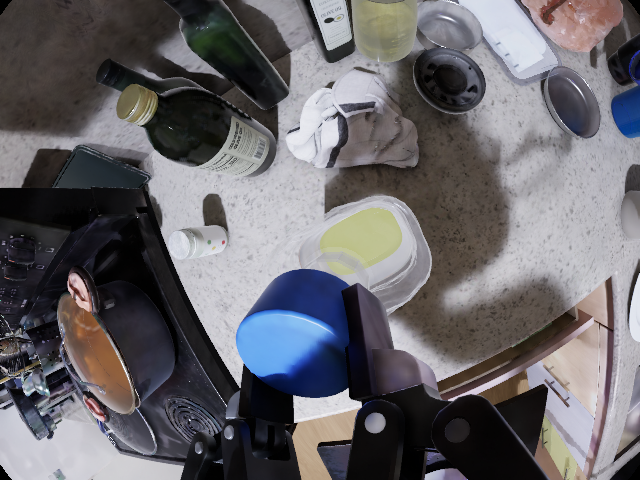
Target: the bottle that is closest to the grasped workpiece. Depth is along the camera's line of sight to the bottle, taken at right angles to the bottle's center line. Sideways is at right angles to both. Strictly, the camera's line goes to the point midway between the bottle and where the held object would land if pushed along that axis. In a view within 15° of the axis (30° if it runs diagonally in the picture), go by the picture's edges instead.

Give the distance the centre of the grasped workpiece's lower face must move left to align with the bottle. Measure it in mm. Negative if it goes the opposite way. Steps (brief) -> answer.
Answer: Leading end at (313, 314), bottle at (328, 297)
Gap along the axis ≈ 17.2 mm
Pushed straight on, it lands at (322, 300)
Its miss has a component of 4.3 px left
Scale that way ≈ 2.21 px/mm
Offset = 4.3 / 2.21 = 1.9 mm
Final answer: -1.9
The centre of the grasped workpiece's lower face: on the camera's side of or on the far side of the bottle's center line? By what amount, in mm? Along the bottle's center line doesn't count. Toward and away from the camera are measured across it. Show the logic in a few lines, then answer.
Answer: Leading end at (313, 314), bottle at (328, 297)
Gap along the axis ≈ 17.2 mm
Pushed straight on, it lands at (322, 300)
Its miss has a component of 5.7 px away from the camera
Scale that way ≈ 2.06 px/mm
Offset = 5.7 / 2.06 = 2.8 mm
Final answer: far side, 2.8 mm
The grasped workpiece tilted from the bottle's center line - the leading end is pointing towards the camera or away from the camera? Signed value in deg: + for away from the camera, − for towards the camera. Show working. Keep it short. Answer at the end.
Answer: Leading end at (313, 314)
20 mm back along its center line: (299, 349)
If it were straight, that would be at (300, 335)
The difference has a component of 13.5 px away from the camera
At about 2.52 px/mm, that's 13.5 / 2.52 = 5.4 mm
Its tail end leans asin(5.4 / 20) = 16° that way, so its leading end points towards the camera
Final answer: -16
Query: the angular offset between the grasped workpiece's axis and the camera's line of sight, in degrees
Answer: 41 degrees
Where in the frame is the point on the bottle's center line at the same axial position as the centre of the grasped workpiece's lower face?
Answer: (321, 310)
